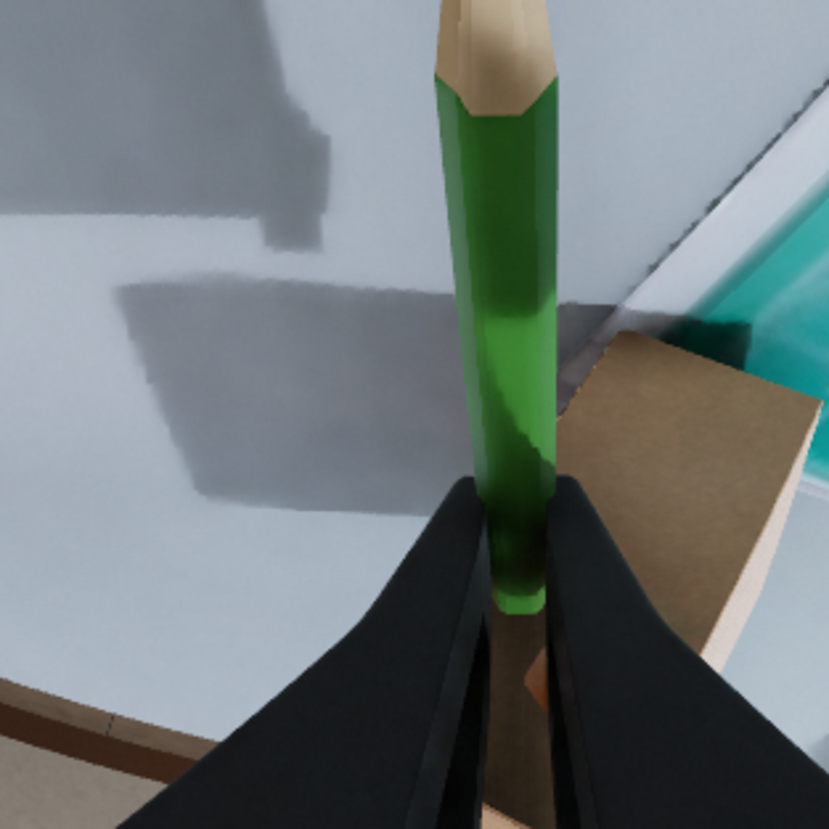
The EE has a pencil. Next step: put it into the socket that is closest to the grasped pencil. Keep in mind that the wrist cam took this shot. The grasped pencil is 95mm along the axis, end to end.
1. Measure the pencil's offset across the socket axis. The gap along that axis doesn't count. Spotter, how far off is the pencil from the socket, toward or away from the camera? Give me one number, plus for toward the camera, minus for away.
-8.2 mm
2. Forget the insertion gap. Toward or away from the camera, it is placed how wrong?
Too far away from the camera
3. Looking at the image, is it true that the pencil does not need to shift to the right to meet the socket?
No
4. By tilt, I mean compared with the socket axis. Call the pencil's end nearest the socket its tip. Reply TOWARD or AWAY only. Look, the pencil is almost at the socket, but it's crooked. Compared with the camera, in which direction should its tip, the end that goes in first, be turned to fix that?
TOWARD
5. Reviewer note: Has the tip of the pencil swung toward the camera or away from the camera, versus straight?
The tip has swung 4° away from the camera.
